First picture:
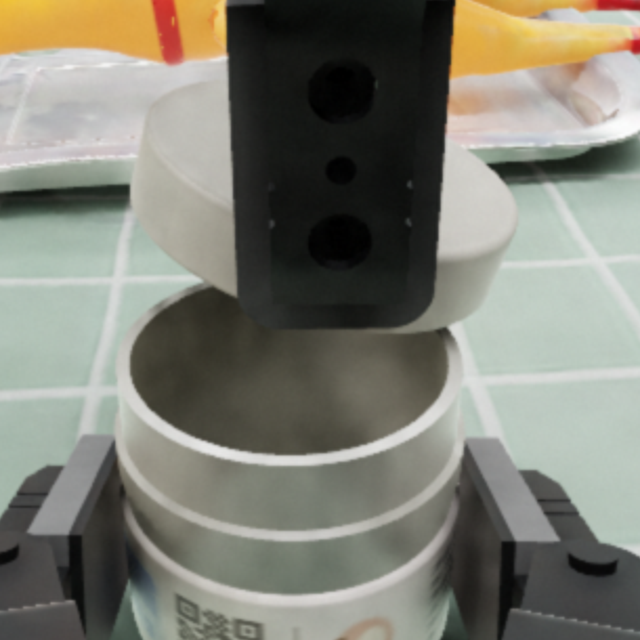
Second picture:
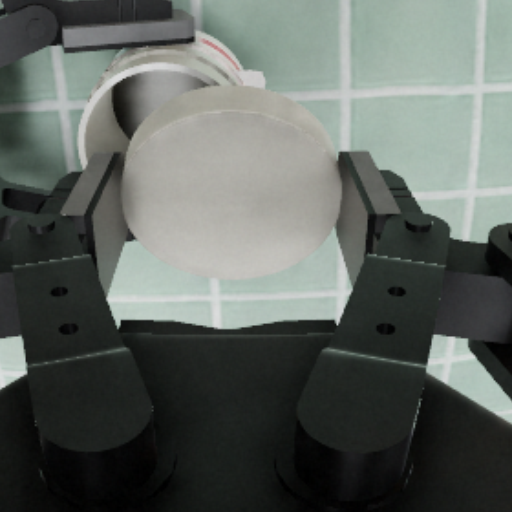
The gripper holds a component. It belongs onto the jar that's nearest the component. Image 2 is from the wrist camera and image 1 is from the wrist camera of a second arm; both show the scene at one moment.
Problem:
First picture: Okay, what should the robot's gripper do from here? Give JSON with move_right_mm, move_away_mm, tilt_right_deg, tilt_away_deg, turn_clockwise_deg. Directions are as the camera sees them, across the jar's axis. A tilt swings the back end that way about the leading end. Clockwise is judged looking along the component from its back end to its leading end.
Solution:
{"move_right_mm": -3.4, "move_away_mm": -18.0, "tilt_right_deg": -15, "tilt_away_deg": 0, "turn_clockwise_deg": 0}
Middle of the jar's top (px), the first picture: (286, 352)
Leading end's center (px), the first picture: (311, 225)
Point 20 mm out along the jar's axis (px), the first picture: (285, 218)
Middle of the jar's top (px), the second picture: (163, 147)
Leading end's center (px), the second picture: (231, 175)
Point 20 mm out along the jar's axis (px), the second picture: (154, 178)
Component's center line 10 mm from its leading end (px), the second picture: (231, 201)
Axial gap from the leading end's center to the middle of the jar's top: 9.8 mm
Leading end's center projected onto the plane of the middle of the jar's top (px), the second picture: (231, 160)
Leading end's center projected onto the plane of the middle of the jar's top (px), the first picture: (311, 284)
